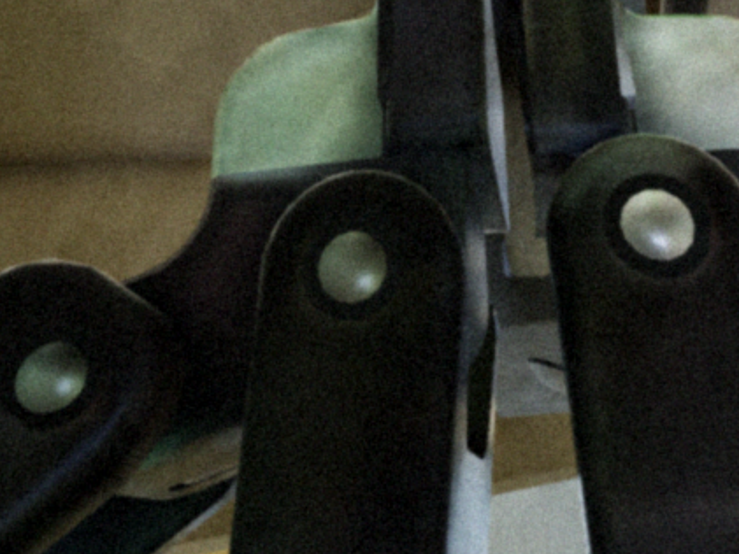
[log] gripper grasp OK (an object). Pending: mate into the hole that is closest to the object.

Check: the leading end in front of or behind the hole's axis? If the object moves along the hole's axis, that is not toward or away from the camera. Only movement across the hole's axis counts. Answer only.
in front
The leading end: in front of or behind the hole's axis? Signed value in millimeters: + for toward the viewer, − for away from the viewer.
3
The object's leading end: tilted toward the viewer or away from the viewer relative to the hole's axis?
toward
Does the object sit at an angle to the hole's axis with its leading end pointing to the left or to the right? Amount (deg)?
left, 2°
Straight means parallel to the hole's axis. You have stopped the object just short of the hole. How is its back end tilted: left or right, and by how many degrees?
Right, 2°
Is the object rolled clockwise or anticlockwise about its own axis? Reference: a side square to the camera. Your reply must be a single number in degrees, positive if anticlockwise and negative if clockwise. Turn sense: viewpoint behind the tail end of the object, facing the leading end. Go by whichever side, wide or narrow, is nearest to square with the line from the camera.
-6
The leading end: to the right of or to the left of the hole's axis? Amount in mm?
left, 1 mm
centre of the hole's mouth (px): (535, 253)
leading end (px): (530, 271)
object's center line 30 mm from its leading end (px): (512, 105)
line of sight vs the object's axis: 30°
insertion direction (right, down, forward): [0.12, 0.47, 0.87]
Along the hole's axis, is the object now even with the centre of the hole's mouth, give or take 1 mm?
no
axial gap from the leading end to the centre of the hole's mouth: 3 mm
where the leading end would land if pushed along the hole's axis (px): (532, 281)
